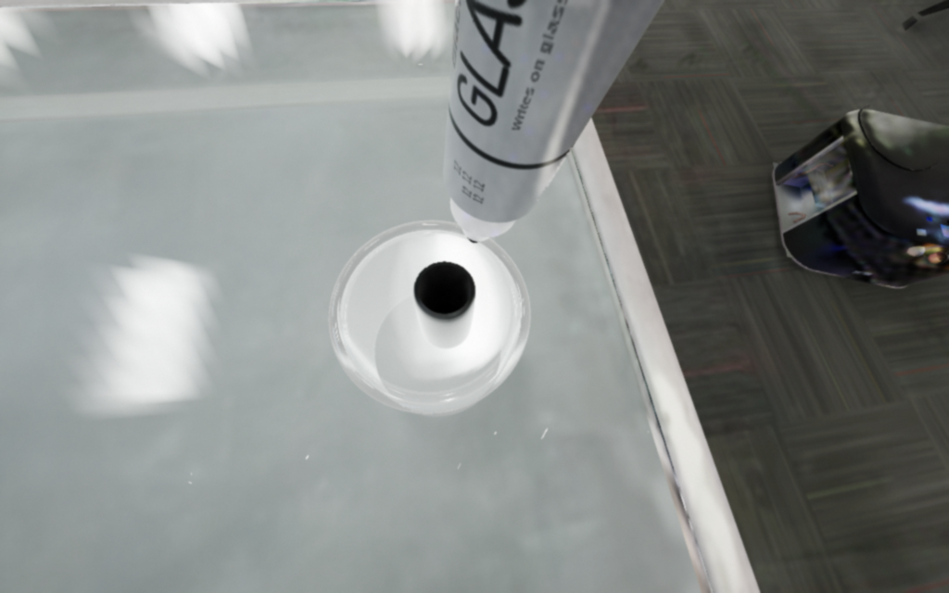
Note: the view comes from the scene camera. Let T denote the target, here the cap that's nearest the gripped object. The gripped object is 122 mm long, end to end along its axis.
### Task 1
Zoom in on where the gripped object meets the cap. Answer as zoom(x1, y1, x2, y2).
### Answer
zoom(360, 140, 570, 350)
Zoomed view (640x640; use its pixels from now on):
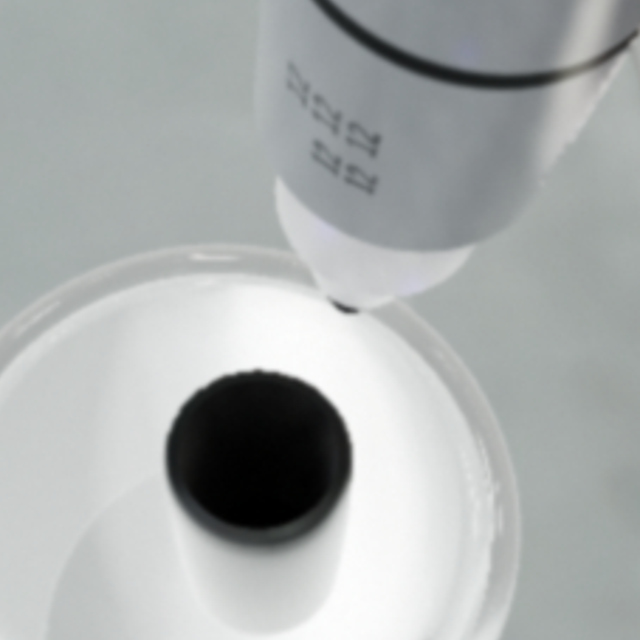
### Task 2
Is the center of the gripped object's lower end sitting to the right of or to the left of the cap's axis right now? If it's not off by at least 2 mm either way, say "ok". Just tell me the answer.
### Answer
Right
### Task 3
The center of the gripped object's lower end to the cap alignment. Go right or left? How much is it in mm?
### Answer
Left, 6.2 mm
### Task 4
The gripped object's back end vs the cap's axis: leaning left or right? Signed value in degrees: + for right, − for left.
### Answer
4
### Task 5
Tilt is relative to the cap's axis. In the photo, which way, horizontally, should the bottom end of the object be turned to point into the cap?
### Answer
Right
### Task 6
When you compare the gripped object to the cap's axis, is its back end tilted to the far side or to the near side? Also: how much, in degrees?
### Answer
Near side, 5°
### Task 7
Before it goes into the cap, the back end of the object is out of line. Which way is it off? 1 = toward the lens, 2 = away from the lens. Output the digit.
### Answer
1
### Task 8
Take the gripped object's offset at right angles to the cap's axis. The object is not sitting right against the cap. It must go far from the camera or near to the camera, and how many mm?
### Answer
Near to the camera, by 6.9 mm.
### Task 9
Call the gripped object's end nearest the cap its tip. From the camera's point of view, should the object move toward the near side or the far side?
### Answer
Toward the near side.
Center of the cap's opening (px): [258, 452]
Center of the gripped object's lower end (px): [346, 303]
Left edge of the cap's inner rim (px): [178, 448]
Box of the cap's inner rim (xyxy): [178, 380, 338, 529]
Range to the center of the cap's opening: 8.5 cm
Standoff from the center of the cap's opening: 14.1 mm
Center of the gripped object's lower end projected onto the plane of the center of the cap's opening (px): [335, 383]
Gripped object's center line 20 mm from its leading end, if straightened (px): [371, 124]
